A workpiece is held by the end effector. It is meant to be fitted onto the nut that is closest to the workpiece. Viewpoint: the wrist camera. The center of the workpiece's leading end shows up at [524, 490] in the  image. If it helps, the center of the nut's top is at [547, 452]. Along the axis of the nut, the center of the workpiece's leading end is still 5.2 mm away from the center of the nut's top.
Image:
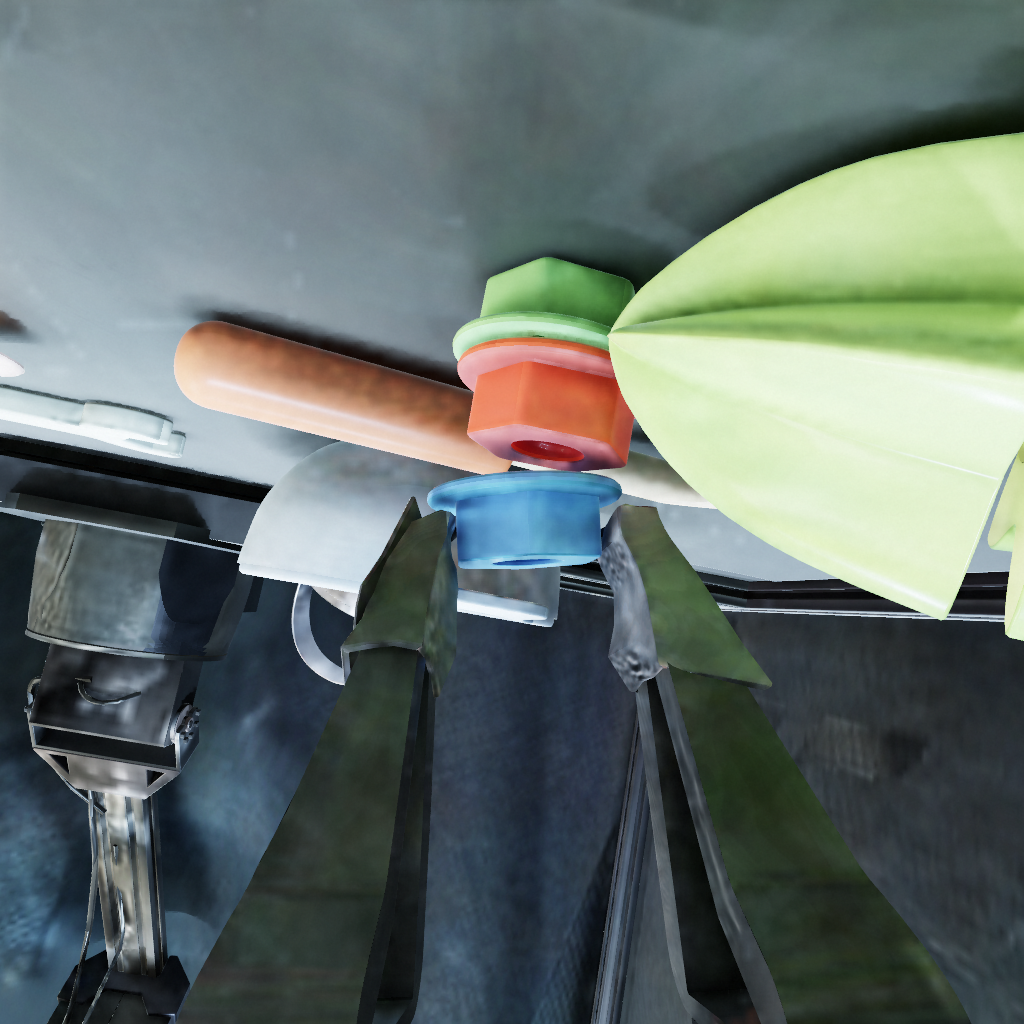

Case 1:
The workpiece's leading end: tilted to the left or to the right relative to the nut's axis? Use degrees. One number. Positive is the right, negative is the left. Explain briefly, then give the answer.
Leading end at [524, 490]
10 mm back along its center line: [526, 545]
If it were straight, that would be at [514, 544]
The difference has a component of 11.8 px to the right
At about 5.65 px/mm, that's 11.8 / 5.65 = 2.1 mm
Its tail end leans asin(2.1 / 10) = 12° that way, so its leading end points to the left
Answer: -12

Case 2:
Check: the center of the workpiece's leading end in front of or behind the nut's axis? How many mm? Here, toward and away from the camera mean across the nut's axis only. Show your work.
Leading end at [524, 490], nut at [547, 452]
Gap along the axis ≈ 5.2 mm
Pushed straight on, it lands at [528, 462]
Its miss has a component of 12.7 px away from the viewer
Scale that way ≈ 1.35 px/mm
Offset = 12.7 / 1.35 = 9.4 mm
Answer: Behind, 9.4 mm

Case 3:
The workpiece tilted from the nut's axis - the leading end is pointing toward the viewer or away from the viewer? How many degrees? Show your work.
Leading end at [524, 490]
10 mm back along its center line: [526, 545]
If it were straight, that would be at [514, 544]
The difference has a component of 0.1 px toward the viewer
At about 0.6 px/mm, that's 0.1 / 0.6 = 0.2 mm
Its tail end leans asin(0.2 / 10) = 1° that way, so its leading end points away from the viewer
Answer: Away, 1°

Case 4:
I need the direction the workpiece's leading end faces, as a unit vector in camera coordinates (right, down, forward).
[-0.04, -0.99, 0.16]

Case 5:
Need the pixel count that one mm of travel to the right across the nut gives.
6.0

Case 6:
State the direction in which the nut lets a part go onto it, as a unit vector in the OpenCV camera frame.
[0.17, -0.97, 0.15]

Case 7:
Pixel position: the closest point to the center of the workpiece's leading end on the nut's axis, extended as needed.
[542, 482]

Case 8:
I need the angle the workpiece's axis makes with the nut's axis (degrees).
12°
